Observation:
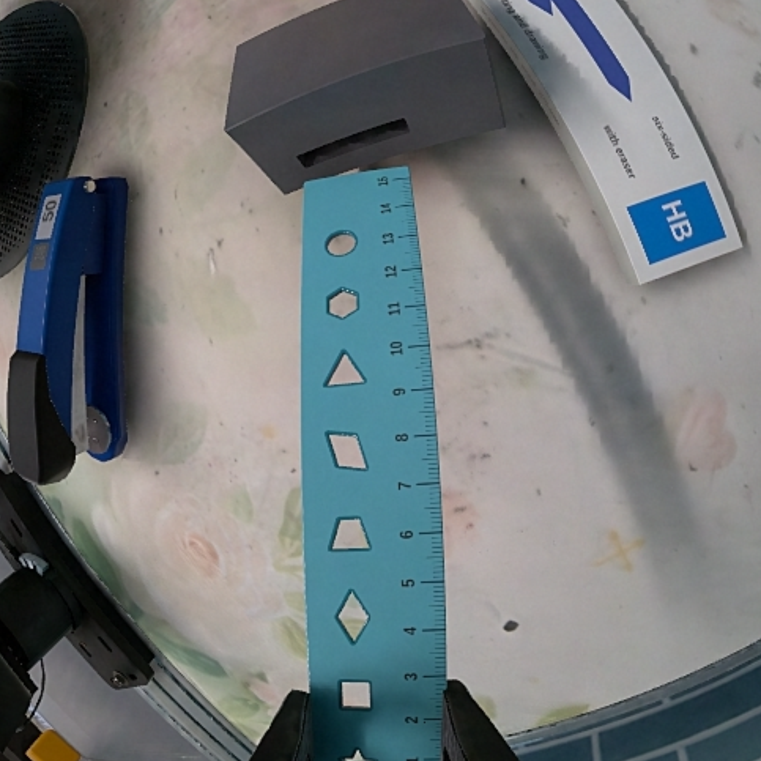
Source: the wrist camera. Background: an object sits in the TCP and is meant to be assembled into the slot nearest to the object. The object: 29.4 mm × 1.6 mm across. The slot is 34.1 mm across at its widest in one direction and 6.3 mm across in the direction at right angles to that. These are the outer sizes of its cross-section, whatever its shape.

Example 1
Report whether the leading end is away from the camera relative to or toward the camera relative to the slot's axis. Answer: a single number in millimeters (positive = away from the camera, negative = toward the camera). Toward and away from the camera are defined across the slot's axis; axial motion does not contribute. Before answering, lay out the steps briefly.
Leading end at (356, 174), slot at (352, 142)
Gap along the axis ≈ 14.2 mm
Pushed straight in, it lands at (351, 142)
Its miss has a component of 0.2 px toward the camera
Scale that way ≈ 2.41 px/mm
Offset = 0.2 / 2.41 = 0.1 mm
Answer: -0.1
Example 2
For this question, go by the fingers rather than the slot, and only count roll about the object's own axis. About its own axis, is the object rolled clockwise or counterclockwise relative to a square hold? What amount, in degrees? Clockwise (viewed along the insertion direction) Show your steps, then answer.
Across its leading end, its midline runs from (304, 183) to (409, 167)
Square in the fingers, that would run from (302, 176) to (409, 174)
So it's rolled about 11° counterclockwise
Answer: Counterclockwise, 11 deg
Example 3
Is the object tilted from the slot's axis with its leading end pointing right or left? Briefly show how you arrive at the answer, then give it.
Leading end at (356, 174)
50 mm back along its center line: (363, 332)
If it were straight, that would be at (376, 330)
The difference has a component of 13.6 px left
At about 4.43 px/mm, that's 13.6 / 4.43 = 3.1 mm
Its tail end leans asin(3.1 / 50) = 4° that way, so its leading end points right
Answer: Right
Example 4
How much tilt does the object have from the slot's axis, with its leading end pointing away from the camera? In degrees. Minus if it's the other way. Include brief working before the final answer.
If it were straight, the object would be seen about 45° from end-on
It's seen about 45° from end-on
Its tail end leans 45 - 45 = 0°
Answer: 0
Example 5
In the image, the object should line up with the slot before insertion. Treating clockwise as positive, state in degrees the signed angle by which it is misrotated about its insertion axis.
+11°
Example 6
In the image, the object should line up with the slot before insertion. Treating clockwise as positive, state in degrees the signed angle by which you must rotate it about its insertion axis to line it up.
-11°
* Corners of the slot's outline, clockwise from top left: (295, 156), (404, 117), (411, 132), (305, 168)
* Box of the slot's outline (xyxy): [295, 117, 411, 168]
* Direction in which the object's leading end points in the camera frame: [-0.03, -0.98, 0.17]
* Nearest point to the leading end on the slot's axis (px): (357, 174)
